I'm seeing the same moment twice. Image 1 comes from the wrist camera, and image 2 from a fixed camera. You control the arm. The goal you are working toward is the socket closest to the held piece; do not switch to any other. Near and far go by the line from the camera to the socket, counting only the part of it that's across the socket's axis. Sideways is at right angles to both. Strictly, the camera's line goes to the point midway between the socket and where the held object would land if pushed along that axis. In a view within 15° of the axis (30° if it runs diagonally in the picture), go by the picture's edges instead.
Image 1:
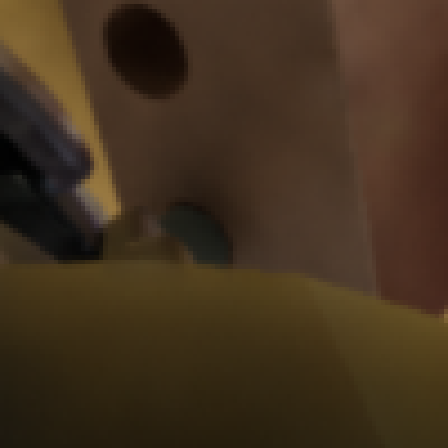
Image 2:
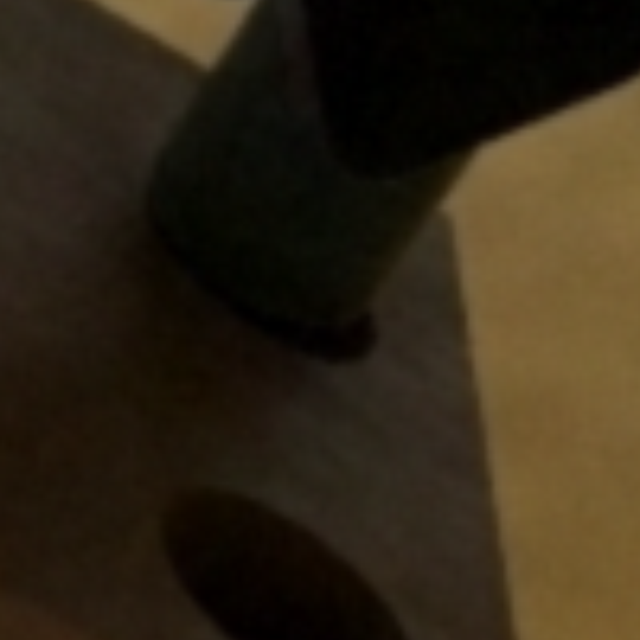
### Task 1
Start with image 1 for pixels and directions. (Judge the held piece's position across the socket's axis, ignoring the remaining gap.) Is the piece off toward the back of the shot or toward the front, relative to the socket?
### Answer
Toward the front
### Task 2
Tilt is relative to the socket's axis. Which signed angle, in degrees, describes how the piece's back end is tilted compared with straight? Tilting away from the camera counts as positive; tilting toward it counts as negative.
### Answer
-5°
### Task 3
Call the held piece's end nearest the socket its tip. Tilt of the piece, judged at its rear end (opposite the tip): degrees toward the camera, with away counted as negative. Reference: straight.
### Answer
5°
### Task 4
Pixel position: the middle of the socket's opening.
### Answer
[194, 241]
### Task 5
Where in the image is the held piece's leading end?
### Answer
[195, 241]
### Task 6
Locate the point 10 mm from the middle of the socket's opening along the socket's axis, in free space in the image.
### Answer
[161, 271]
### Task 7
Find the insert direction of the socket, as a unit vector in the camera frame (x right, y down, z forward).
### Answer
[0.62, -0.56, 0.56]
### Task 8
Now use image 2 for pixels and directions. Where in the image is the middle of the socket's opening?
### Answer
[261, 264]
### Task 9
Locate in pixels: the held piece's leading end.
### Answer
[252, 250]
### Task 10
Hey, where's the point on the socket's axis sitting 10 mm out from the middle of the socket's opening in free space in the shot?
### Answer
[355, 142]
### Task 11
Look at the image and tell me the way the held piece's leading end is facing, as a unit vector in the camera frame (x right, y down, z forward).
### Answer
[-0.52, 0.69, 0.51]
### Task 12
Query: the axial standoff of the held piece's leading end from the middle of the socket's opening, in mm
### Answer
1 mm
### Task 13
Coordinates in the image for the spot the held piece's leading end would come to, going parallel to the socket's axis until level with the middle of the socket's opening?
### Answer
[243, 261]
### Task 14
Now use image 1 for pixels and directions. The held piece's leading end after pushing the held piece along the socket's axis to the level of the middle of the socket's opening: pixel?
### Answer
[198, 238]
